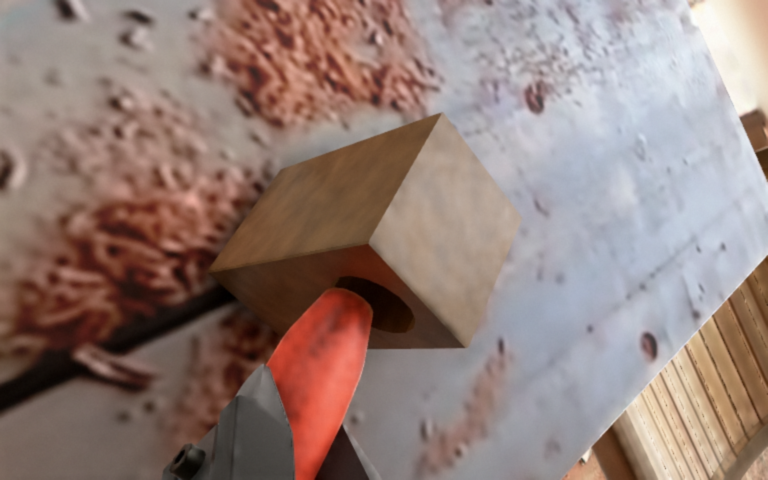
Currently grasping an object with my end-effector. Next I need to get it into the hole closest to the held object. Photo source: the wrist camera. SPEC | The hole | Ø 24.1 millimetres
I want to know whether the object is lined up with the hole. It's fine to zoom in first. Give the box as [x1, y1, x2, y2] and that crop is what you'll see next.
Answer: [250, 250, 480, 480]
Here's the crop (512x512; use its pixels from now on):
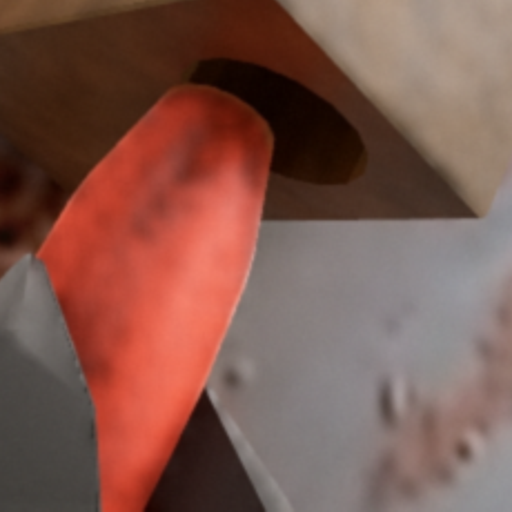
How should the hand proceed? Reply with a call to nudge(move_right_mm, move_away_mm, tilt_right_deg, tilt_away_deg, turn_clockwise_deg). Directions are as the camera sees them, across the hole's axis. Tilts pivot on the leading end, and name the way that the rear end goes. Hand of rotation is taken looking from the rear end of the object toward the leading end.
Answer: nudge(5.6, 1.8, -2, 4, 0)
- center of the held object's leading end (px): (218, 122)
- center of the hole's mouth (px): (272, 123)
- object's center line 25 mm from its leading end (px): (124, 308)
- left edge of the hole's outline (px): (180, 73)
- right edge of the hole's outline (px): (364, 174)
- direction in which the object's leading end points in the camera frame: [0.36, -0.72, 0.59]
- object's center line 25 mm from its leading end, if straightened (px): (113, 310)
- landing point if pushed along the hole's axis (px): (233, 94)
